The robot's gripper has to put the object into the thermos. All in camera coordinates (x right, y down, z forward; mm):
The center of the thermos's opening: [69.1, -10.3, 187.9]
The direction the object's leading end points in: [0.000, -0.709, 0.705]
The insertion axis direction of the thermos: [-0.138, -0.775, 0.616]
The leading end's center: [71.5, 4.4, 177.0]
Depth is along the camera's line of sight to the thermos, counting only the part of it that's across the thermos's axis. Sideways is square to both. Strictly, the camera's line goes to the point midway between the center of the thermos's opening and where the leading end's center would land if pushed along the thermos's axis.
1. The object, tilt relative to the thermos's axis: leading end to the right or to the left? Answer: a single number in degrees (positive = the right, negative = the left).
3.4
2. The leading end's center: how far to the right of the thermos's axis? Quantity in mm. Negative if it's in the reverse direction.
-0.4
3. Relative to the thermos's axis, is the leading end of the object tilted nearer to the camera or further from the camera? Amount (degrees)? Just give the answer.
9.6° further
